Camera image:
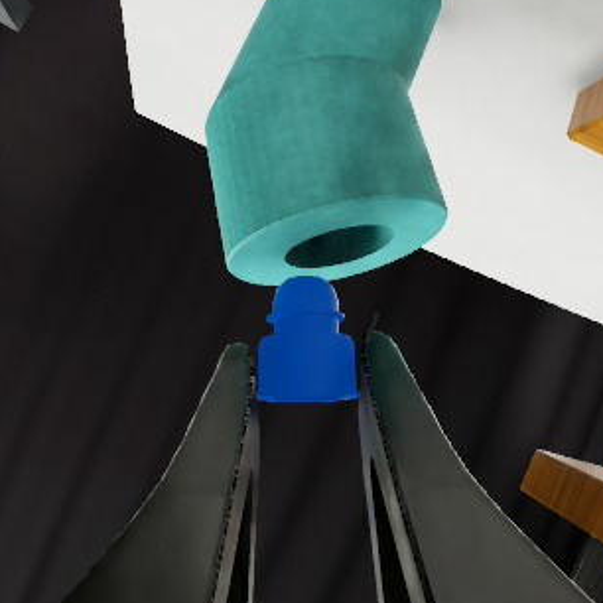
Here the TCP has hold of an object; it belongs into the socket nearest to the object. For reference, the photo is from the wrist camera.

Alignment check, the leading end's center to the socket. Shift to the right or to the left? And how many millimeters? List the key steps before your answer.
Leading end at (305, 280), socket at (339, 248)
Gap along the axis ≈ 5.2 mm
Pushed straight in, it lands at (298, 252)
Its miss has a component of 41.0 px to the left
Scale that way ≈ 5.79 px/mm
Offset = 41.0 / 5.79 = 7.1 mm
So: Right, 7.1 mm
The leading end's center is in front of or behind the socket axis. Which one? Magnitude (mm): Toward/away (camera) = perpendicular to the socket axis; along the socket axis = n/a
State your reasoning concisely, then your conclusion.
Leading end at (305, 280), socket at (339, 248)
Gap along the axis ≈ 5.2 mm
Pushed straight in, it lands at (298, 252)
Its miss has a component of 5.6 px toward the viewer
Scale that way ≈ 1.79 px/mm
Offset = 5.6 / 1.79 = 3.1 mm
So: In front, 3.1 mm
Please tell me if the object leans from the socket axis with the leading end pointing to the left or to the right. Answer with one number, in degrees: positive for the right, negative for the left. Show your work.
Leading end at (305, 280)
20 mm back along its center line: (307, 398)
If it were straight, that would be at (331, 395)
The difference has a component of 24.3 px to the left
At about 6.3 px/mm, that's 24.3 / 6.3 = 3.9 mm
Its back end leans asin(3.9 / 20) = 11° that way, so its leading end points to the right
So: 11
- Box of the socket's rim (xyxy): [284, 224, 394, 268]
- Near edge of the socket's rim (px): (337, 229)
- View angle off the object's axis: 76 degrees
